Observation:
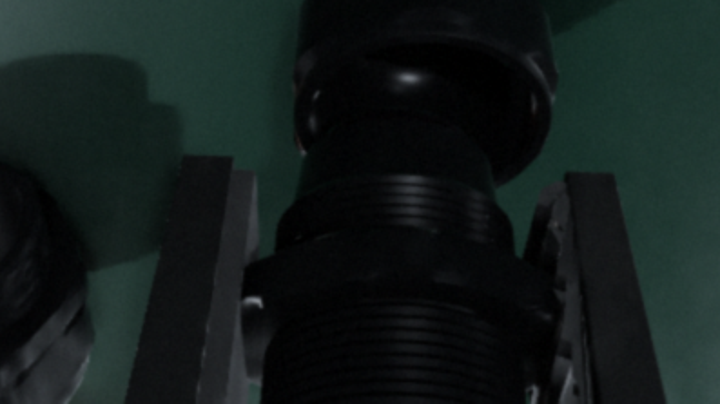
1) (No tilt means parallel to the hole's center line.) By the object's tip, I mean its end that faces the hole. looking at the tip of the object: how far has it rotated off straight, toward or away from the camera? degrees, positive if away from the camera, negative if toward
-7°
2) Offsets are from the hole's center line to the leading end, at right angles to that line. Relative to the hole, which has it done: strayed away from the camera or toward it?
away
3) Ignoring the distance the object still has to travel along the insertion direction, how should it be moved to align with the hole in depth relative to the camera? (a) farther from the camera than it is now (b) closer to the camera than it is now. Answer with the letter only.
b
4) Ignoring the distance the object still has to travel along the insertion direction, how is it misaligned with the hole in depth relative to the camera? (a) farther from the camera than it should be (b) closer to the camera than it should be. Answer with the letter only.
a
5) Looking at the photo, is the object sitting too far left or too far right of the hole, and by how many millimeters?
Too far left, 4.1 mm
